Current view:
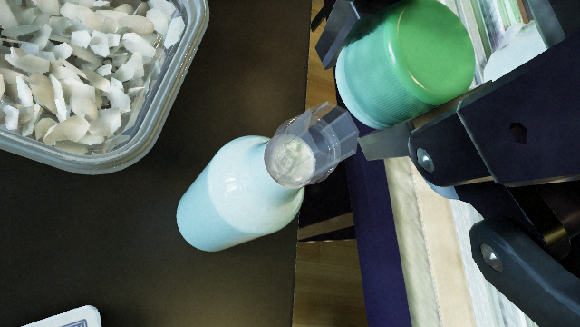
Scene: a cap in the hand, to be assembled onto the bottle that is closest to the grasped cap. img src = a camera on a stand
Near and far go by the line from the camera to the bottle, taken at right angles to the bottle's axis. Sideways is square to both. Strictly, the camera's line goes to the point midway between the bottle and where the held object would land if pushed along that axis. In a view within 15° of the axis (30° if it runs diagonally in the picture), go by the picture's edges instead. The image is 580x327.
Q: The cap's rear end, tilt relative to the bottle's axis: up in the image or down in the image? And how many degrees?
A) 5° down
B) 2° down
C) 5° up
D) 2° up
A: A
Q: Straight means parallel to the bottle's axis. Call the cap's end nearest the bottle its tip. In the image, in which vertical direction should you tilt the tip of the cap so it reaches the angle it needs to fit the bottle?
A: Down
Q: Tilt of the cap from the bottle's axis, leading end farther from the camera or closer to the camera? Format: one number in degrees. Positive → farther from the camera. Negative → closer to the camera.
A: 6
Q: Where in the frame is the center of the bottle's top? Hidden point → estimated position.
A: [332, 130]
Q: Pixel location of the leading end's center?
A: [377, 82]
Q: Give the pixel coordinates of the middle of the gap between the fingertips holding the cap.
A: [368, 92]
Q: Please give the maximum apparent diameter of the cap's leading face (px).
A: 99 px
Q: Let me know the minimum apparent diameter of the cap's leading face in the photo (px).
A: 75 px
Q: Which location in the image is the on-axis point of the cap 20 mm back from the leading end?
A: [435, 47]
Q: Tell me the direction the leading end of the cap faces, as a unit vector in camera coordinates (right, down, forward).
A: [-0.40, 0.17, 0.90]
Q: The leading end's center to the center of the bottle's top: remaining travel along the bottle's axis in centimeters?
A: 2.5 cm
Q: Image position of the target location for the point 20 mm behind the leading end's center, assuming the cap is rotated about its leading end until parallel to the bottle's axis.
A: [436, 37]
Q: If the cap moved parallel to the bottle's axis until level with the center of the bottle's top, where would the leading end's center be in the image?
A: [328, 120]
